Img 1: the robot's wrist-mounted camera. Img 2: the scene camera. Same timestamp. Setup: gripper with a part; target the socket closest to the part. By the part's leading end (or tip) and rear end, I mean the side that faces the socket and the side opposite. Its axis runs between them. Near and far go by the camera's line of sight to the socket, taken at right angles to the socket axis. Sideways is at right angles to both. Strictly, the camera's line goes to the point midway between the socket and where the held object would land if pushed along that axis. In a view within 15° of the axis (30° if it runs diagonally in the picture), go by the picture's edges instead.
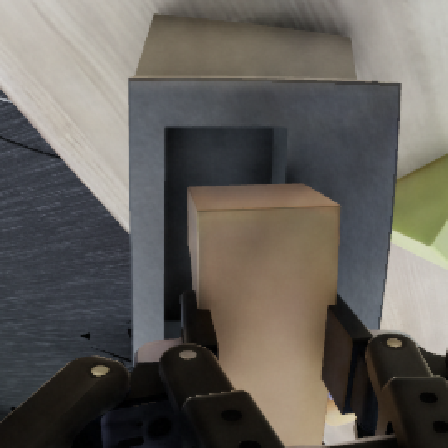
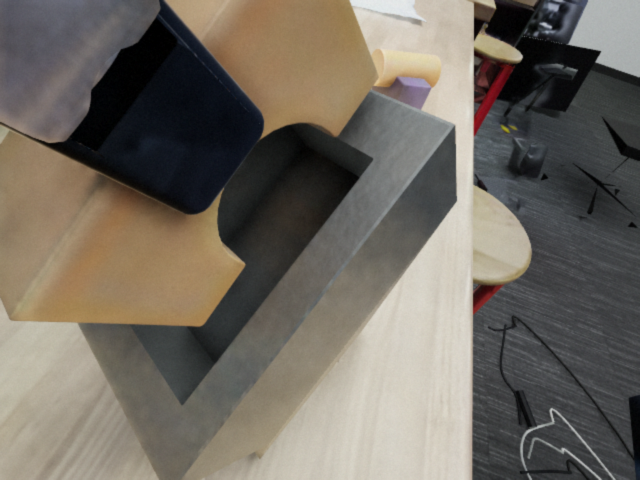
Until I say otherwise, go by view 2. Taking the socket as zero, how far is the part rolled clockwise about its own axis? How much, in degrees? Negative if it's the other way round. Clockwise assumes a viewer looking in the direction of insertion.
-1.2
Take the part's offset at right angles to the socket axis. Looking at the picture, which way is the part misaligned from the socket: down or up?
Up
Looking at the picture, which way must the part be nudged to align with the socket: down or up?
Down
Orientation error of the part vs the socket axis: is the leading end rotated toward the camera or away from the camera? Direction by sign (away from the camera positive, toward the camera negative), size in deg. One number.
-1.3
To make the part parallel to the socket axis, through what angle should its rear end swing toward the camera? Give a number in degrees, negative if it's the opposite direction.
1.3
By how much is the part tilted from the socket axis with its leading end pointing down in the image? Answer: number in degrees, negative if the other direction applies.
-2.3
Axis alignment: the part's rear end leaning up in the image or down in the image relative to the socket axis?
down
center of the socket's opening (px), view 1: [223, 244]
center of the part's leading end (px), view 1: [244, 296]
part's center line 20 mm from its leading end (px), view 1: [255, 319]
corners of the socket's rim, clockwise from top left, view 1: [163, 126], [287, 126], [275, 347], [163, 349]
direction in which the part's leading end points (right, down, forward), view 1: [-0.01, -0.15, 0.99]
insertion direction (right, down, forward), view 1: [0.01, -0.19, 0.98]
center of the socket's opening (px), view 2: [232, 239]
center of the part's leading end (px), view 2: [245, 172]
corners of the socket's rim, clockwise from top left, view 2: [273, 103], [374, 158], [182, 407], [117, 305]
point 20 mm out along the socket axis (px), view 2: [177, 213]
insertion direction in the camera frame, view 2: [0.38, 0.29, 0.88]
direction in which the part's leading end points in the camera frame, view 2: [0.42, 0.26, 0.87]
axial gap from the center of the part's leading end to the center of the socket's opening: 4.5 mm
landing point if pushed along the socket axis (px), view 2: [254, 179]
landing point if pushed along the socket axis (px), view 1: [242, 291]
